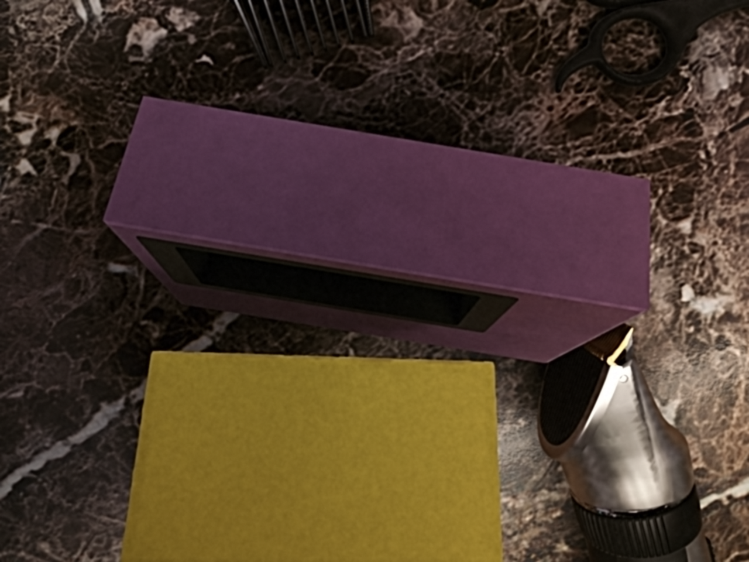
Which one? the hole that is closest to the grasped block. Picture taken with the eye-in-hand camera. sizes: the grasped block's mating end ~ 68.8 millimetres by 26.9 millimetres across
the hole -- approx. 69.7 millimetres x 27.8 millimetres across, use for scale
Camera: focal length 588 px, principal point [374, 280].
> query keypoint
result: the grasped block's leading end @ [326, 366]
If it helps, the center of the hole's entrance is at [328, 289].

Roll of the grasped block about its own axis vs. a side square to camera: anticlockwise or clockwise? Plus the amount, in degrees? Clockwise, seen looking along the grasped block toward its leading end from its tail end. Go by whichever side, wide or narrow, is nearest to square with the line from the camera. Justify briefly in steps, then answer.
Across its leading end, its midline runs from [168, 361] to [481, 371]
Square to the camera, that would run from [166, 360] to [480, 372]
So it's rolled about 2° anticlockwise
Answer: anticlockwise, 2°

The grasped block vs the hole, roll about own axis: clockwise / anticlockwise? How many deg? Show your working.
Across its leading end, its midline runs from [168, 361] to [481, 371]
Matched to the hole, that would run from [168, 361] to [481, 372]
So it's rolled about 0°
Answer: 0°

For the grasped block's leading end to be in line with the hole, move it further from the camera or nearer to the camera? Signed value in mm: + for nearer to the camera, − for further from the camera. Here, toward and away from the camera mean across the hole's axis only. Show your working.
Leading end at [326, 366], hole at [328, 289]
Gap along the axis ≈ 20.3 mm
Pushed straight in, it lands at [342, 280]
Its miss has a component of 11.6 px nearer to the camera
Scale that way ≈ 1.24 px/mm
Offset = 11.6 / 1.24 = 9.4 mm
Answer: -9.4

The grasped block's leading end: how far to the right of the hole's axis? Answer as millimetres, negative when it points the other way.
+2.7

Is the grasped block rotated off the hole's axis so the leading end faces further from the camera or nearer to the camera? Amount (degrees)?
further, 1°

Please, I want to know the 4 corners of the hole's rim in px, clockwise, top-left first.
[173, 246], [481, 296], [457, 325], [201, 283]

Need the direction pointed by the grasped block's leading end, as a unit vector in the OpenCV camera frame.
[0.02, -0.95, 0.32]
